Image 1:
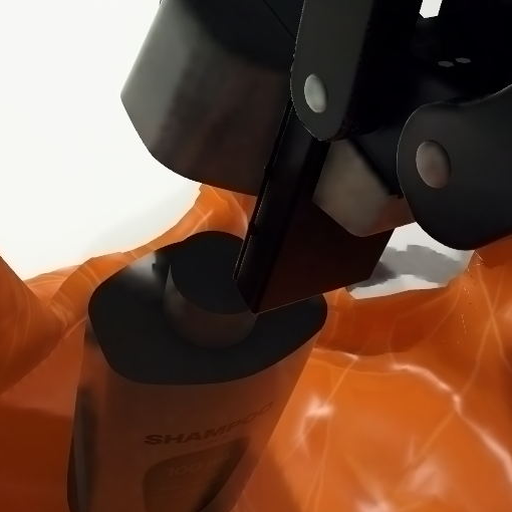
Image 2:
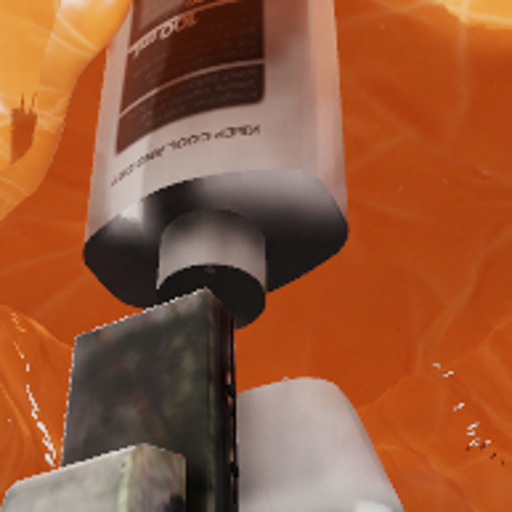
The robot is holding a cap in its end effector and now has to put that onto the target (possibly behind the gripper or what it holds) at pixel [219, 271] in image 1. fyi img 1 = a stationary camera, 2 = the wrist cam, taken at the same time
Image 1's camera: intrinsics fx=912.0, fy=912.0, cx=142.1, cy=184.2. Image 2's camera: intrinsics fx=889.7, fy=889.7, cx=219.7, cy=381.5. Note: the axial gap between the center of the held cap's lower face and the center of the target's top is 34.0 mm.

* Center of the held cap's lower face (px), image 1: (260, 130)
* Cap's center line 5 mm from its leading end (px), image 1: (275, 105)
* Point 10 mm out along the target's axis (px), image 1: (229, 237)
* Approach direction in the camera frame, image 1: [-0.10, 0.64, 0.76]
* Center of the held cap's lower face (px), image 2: (209, 481)
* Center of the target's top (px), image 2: (211, 300)
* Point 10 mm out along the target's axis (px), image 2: (209, 350)
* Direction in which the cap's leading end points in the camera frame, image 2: [-0.23, -0.70, 0.67]
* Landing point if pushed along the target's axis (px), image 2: (213, 291)
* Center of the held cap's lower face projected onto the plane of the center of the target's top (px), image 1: (222, 260)

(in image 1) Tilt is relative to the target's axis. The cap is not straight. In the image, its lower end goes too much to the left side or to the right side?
left

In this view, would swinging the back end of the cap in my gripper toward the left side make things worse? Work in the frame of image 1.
No

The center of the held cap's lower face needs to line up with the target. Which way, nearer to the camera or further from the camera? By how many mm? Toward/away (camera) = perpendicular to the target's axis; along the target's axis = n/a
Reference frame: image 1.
Nearer, 2.4 mm

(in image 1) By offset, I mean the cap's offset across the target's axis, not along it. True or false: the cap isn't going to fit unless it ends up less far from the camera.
True

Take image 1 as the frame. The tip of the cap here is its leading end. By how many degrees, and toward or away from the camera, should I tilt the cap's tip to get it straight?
13 degrees, away from the camera.

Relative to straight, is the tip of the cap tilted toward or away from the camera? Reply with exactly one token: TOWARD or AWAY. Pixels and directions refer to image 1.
TOWARD
